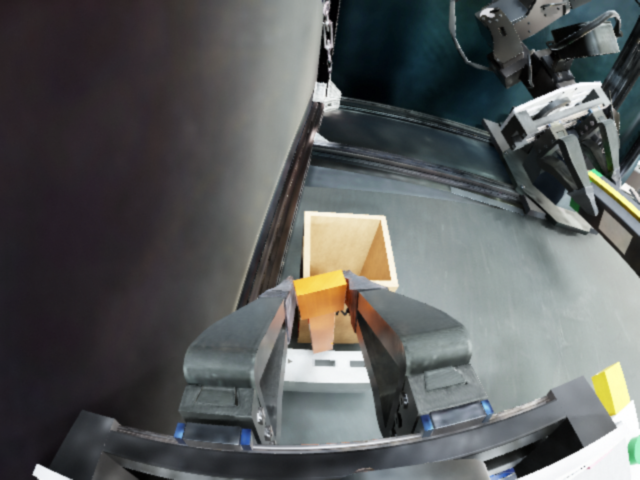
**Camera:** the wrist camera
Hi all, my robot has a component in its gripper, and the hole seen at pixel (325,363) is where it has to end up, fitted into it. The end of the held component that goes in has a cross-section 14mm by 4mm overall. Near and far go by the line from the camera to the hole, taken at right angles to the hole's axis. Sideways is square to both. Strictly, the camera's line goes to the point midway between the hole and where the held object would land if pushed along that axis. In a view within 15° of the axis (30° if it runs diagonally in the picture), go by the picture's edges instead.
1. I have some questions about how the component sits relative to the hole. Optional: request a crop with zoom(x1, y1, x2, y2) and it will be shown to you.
zoom(270, 300, 370, 400)
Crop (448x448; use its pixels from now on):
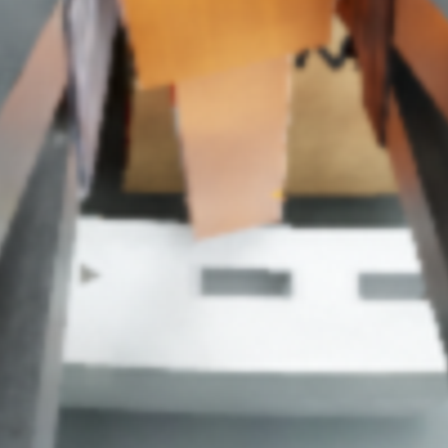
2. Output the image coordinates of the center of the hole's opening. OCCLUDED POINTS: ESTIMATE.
[246, 283]
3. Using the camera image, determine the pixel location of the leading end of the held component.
[235, 220]
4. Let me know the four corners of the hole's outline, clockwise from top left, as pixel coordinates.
[200, 266], [293, 270], [293, 298], [199, 295]
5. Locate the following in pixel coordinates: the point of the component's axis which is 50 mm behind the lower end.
[230, 99]
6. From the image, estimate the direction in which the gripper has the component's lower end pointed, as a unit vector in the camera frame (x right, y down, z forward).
[0.02, 0.62, 0.78]
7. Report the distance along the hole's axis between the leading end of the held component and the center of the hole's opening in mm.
Unclear at this size: about 0 to 7 mm. A closer look would help.
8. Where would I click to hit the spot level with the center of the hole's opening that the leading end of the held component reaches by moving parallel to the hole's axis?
[233, 226]
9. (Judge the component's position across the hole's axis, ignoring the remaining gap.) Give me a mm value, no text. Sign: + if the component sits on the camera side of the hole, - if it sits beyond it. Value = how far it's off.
-8.0
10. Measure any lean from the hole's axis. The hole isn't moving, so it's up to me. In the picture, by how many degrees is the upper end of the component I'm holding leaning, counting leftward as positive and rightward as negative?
6°
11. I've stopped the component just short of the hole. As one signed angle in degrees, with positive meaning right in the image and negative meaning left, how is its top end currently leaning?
-6°
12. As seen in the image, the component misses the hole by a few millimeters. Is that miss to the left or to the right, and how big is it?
To the left, 5.4 mm
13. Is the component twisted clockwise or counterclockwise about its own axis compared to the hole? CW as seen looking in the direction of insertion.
Counterclockwise
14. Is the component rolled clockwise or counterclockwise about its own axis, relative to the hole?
Counterclockwise
